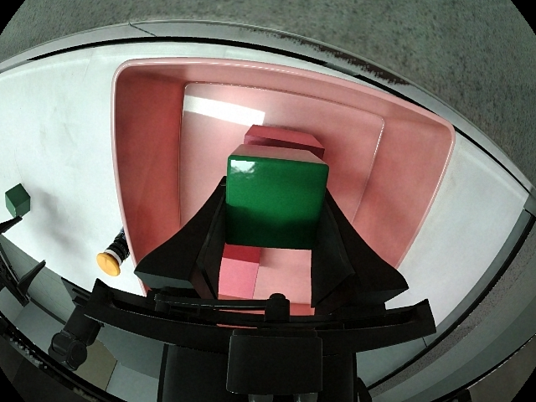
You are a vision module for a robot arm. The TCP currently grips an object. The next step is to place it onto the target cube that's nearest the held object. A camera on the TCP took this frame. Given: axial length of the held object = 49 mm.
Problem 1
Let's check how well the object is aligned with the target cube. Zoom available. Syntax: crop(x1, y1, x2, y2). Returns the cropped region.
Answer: crop(190, 100, 370, 280)
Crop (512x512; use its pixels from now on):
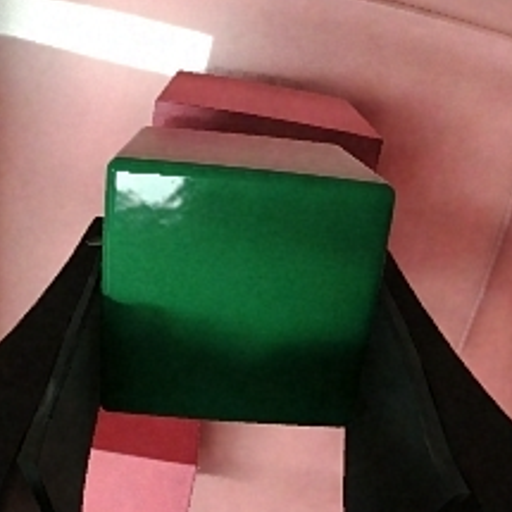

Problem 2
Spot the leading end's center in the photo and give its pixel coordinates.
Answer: (231, 230)

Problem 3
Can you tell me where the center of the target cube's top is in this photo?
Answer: (250, 224)

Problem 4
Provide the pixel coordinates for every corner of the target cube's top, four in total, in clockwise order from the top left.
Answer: (153, 97), (385, 138), (332, 335), (128, 304)

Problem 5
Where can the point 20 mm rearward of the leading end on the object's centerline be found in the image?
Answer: (234, 256)

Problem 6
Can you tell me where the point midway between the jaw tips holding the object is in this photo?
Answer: (236, 251)

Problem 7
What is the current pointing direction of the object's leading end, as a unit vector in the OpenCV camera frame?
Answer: [-0.02, -0.36, 0.93]

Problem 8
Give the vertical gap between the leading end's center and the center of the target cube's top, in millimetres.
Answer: 12.1 mm

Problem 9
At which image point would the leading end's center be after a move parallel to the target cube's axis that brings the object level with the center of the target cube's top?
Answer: (231, 213)

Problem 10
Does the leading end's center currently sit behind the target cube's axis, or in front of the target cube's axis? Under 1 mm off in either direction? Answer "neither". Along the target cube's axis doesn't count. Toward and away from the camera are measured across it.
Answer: In front

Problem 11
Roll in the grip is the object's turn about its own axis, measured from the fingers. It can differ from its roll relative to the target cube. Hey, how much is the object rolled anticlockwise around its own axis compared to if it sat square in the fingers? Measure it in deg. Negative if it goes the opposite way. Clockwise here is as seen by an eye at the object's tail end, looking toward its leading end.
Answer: +0.3

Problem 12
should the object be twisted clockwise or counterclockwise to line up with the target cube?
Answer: clockwise

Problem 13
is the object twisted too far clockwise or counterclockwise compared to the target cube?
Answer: counterclockwise

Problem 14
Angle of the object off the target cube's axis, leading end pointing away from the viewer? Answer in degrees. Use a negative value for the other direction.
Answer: +5.5

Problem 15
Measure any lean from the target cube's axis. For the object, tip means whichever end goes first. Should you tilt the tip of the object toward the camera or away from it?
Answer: toward
